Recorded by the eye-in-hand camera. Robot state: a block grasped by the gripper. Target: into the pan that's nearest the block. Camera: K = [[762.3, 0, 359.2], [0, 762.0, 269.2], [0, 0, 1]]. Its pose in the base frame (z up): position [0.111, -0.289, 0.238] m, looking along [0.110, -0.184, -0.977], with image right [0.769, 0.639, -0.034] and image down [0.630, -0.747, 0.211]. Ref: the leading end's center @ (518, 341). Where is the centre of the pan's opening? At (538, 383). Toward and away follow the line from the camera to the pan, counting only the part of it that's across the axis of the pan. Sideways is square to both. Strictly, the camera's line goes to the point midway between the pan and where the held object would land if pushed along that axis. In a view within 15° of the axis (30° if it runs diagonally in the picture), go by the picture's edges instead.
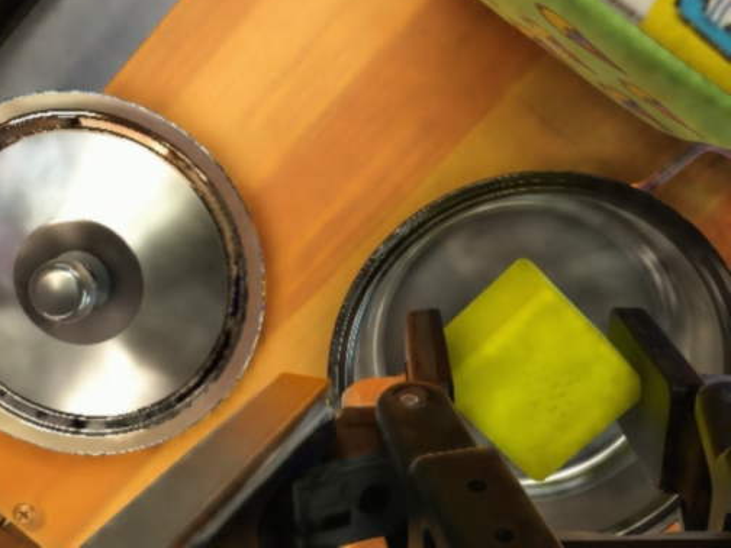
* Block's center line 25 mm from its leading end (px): (540, 383)
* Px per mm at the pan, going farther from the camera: 4.0
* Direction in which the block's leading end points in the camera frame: [0.03, -0.23, 0.97]
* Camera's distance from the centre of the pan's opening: 18.8 cm
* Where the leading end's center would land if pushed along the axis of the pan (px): (513, 333)
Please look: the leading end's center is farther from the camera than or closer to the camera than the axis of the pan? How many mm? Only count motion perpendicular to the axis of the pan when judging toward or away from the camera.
Closer, 14 mm
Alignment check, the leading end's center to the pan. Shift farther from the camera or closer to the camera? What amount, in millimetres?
Farther, 14 mm
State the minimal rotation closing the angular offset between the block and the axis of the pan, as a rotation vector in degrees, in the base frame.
[-1, -1, 0]
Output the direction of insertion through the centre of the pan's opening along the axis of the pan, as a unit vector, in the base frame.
[0.00, 0.00, -1.00]
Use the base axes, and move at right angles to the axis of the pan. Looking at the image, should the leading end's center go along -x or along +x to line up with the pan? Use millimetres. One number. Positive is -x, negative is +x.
-13
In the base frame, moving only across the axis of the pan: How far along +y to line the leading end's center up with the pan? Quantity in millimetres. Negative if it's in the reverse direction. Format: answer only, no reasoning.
-5
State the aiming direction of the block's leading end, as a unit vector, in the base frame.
[-0.02, 0.01, -1.00]
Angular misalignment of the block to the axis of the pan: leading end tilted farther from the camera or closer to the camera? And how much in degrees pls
Closer, 1°
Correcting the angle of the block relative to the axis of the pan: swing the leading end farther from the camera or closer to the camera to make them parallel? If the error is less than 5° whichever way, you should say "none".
none
